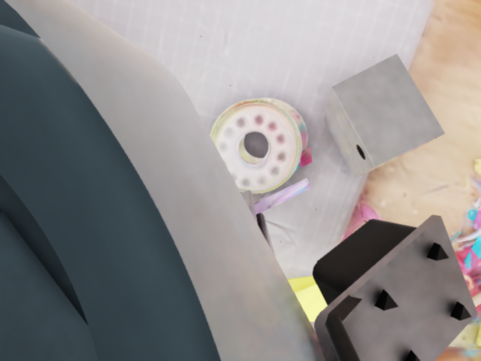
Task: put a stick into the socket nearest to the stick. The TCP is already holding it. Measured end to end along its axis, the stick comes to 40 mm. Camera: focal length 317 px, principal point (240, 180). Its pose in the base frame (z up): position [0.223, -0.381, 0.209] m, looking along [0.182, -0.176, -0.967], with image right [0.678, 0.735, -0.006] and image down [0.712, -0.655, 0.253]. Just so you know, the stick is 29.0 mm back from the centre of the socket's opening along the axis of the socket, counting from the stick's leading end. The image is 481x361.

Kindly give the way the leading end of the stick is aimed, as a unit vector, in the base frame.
[0.27, 0.96, 0.01]

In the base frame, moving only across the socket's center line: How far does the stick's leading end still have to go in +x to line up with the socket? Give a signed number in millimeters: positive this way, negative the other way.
-3.9

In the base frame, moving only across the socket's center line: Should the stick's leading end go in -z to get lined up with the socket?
no

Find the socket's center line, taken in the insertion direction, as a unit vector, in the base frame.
[0.27, 0.96, 0.00]

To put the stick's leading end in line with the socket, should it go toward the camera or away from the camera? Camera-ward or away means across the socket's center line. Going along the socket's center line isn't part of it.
toward

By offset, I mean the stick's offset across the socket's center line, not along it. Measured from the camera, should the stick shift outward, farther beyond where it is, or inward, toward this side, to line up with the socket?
Inward

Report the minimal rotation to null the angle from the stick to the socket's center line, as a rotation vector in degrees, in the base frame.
[-1, 0, 0]
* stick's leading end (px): (309, 183)
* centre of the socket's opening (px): (360, 152)
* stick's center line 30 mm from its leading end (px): (257, 207)
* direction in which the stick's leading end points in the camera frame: [0.89, -0.44, -0.14]
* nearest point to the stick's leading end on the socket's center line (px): (307, 177)
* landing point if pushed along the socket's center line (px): (361, 158)
